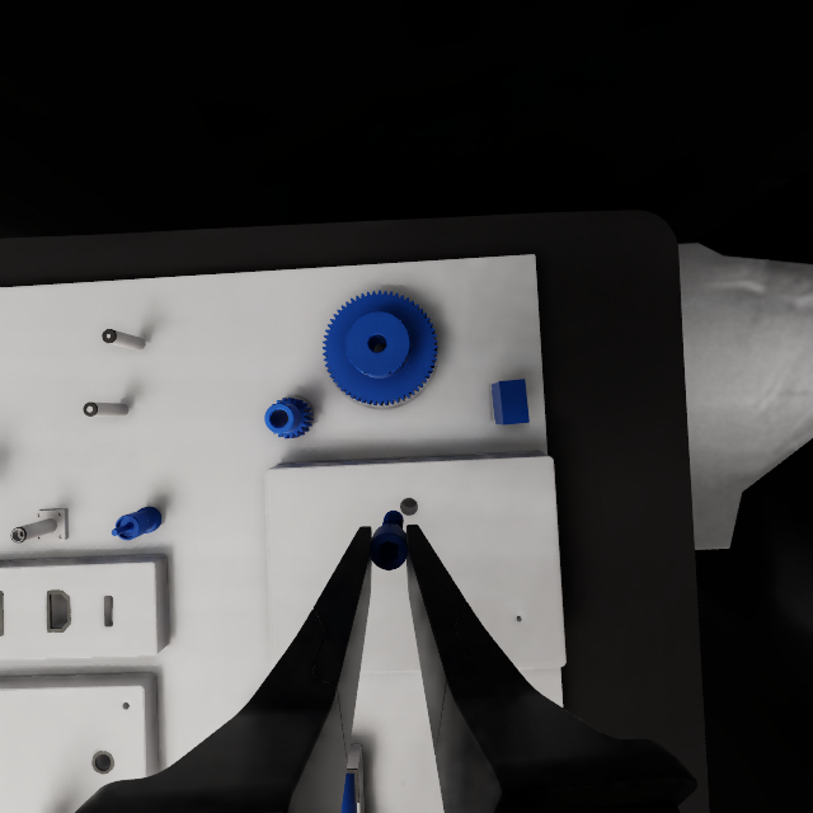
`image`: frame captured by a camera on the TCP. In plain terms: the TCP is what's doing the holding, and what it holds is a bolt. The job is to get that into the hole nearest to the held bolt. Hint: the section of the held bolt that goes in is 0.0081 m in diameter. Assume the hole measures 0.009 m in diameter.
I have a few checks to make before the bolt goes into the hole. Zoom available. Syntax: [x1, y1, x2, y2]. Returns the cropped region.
[310, 450, 440, 580]
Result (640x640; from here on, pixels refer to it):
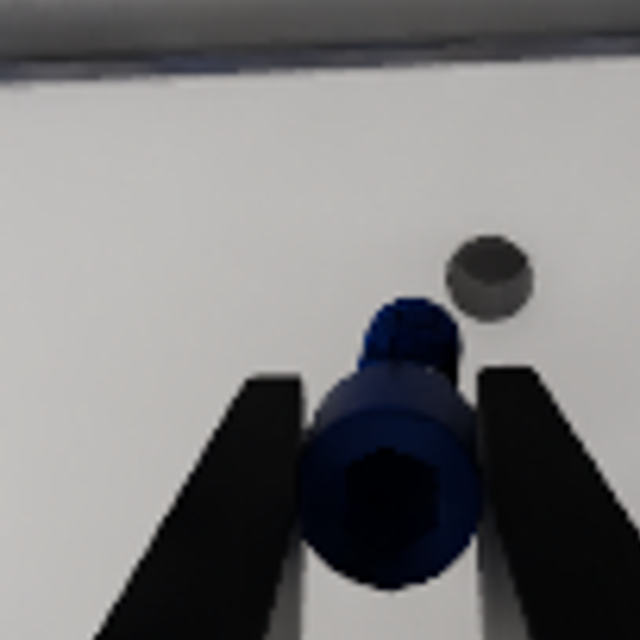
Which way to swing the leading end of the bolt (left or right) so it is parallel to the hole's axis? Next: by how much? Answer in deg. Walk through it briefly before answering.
Leading end at [413, 341]
20 mm back along its center line: [395, 446]
If it were straight, that would be at [393, 429]
The difference has a component of 2.0 px right
At about 13.95 px/mm, that's 2.0 / 13.95 = 0.1 mm
Its tail end leans asin(0.1 / 20) = 0° that way
So: 0°
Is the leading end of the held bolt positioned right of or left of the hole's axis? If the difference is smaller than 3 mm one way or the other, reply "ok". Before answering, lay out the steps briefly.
Leading end at [413, 341], hole at [490, 278]
Gap along the axis ≈ 33.1 mm
Pushed straight in, it lands at [435, 241]
Its miss has a component of 54.4 px left
Scale that way ≈ 9.58 px/mm
Offset = 54.4 / 9.58 = 5.7 mm
So: left
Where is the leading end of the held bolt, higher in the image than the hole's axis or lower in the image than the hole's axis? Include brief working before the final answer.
Leading end at [413, 341], hole at [490, 278]
Gap along the axis ≈ 33.1 mm
Pushed straight in, it lands at [435, 241]
Its miss has a component of 35.7 px up in the image
Scale that way ≈ 9.57 px/mm
Offset = 35.7 / 9.57 = 3.7 mm
So: higher
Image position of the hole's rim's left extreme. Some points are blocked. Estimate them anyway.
[446, 277]
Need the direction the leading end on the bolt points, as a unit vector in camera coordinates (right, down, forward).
[0.02, -0.03, 1.00]
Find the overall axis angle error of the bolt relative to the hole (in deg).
4°
